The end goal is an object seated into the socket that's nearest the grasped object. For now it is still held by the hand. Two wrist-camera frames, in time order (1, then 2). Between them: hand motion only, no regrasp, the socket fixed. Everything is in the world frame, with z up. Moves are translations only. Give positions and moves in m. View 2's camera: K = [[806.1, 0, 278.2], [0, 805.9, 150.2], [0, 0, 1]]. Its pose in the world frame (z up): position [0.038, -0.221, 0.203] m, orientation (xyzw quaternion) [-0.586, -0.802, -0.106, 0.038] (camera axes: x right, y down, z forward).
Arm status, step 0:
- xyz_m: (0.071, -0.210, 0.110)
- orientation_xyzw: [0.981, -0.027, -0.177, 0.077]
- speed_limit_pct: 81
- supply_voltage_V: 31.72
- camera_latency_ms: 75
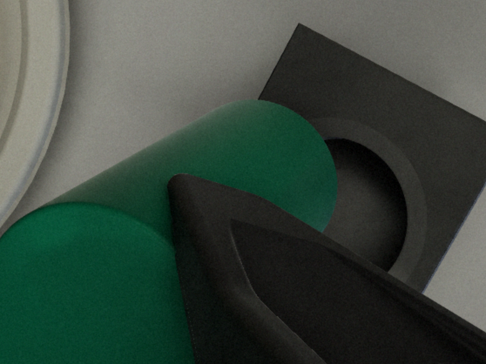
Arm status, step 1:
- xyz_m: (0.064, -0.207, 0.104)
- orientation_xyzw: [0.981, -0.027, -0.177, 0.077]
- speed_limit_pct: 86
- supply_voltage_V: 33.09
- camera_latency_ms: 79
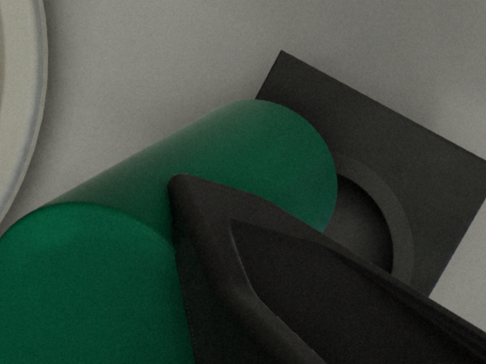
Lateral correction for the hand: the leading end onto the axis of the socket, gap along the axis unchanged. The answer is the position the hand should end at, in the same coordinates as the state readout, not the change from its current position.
(0.074, -0.197, 0.109)

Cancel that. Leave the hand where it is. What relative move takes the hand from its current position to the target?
(0.000, 0.000, 0.000)

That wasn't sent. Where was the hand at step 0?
(0.071, -0.210, 0.110)

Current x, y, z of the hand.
(0.064, -0.207, 0.104)
